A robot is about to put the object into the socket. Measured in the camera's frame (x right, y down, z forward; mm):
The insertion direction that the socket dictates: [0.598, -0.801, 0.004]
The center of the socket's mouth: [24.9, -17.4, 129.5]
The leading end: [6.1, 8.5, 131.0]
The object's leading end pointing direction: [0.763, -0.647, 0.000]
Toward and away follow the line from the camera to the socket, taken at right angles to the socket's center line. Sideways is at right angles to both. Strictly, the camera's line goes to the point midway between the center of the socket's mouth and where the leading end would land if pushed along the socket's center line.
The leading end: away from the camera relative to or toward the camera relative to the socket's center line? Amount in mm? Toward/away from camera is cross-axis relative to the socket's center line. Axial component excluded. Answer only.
Away, 1.7 mm
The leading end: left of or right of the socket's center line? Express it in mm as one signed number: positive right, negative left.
0.3
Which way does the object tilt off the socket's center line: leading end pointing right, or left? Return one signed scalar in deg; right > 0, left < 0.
13
